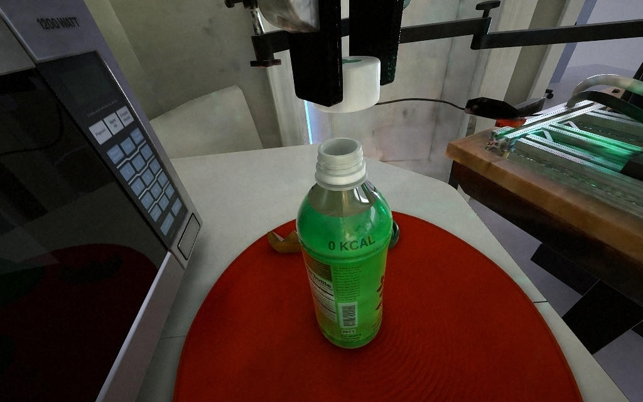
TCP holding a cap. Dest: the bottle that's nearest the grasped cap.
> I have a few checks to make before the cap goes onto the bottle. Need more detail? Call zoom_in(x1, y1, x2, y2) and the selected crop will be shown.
zoom_in(250, 20, 450, 220)
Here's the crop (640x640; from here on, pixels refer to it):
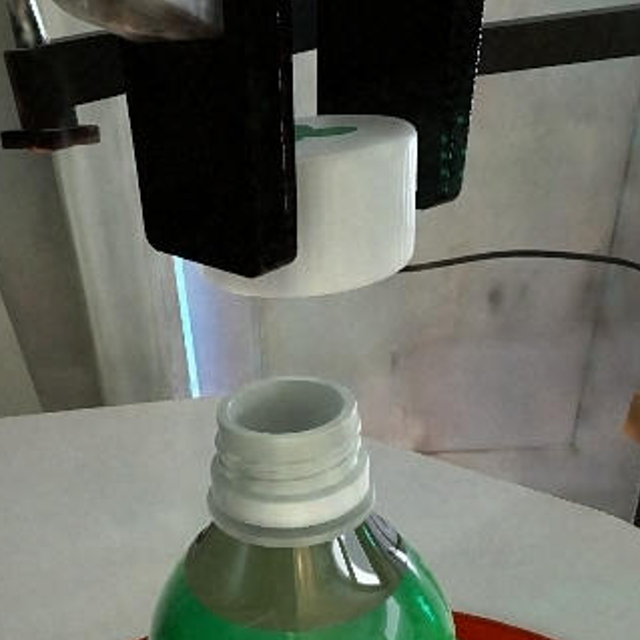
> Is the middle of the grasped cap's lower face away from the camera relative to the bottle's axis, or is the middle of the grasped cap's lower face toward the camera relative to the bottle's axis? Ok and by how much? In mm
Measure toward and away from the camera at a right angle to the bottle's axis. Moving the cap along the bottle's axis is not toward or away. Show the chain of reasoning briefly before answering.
Leading end at [304, 262], bottle at [285, 404]
Gap along the axis ≈ 28.7 mm
Pushed straight on, it lands at [311, 441]
Its miss has a component of 38.0 px toward the camera
Scale that way ≈ 2.72 px/mm
Offset = 38.0 / 2.72 = 14.0 mm
Final answer: Toward, 14.0 mm
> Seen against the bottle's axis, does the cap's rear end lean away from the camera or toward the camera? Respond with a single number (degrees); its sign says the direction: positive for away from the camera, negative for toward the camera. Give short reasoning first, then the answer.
Leading end at [304, 262]
10 mm back along its center line: [301, 186]
If it were straight, that would be at [301, 186]
The difference has a component of 0.1 px away from the camera
At about 1.76 px/mm, that's 0.1 / 1.76 = 0.1 mm
Its rear end leans asin(0.1 / 10) = 1° that way, so its leading end points toward the camera
Final answer: 1
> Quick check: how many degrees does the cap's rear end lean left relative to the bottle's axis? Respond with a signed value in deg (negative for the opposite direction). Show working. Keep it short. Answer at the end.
Leading end at [304, 262]
10 mm back along its center line: [301, 186]
If it were straight, that would be at [301, 186]
The difference has a component of 0.4 px left
At about 7.43 px/mm, that's 0.4 / 7.43 = 0.1 mm
Its rear end leans asin(0.1 / 10) = 1° that way, so its leading end points right
Final answer: 1
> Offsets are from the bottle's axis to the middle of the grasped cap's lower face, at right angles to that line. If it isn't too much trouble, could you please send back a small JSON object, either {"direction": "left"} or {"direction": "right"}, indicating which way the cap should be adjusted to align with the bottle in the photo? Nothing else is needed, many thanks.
{"direction": "left"}
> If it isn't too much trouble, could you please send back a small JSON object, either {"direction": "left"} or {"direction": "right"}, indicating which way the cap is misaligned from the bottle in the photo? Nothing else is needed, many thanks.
{"direction": "right"}
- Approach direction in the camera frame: [0.10, 0.78, 0.62]
